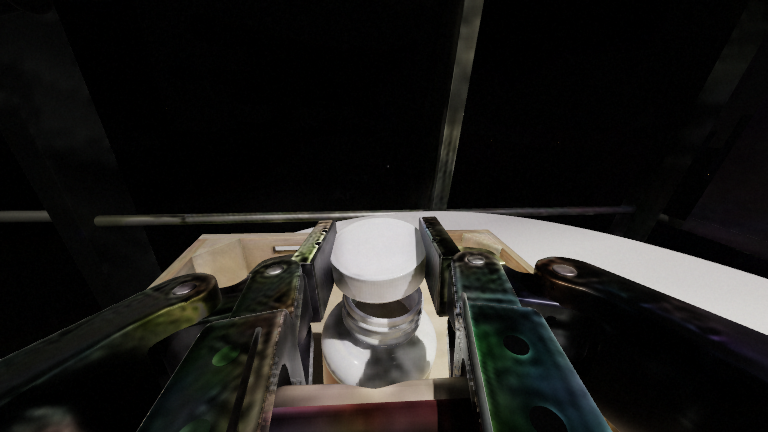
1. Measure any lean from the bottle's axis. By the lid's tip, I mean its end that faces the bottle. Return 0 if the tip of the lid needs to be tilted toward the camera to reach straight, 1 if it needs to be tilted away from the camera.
0
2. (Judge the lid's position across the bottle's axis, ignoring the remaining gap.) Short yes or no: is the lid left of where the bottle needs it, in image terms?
Yes
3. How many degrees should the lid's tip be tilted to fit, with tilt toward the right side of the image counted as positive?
-6.4°
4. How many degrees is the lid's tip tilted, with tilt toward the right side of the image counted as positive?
6.4°
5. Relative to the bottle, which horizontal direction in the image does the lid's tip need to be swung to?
Left
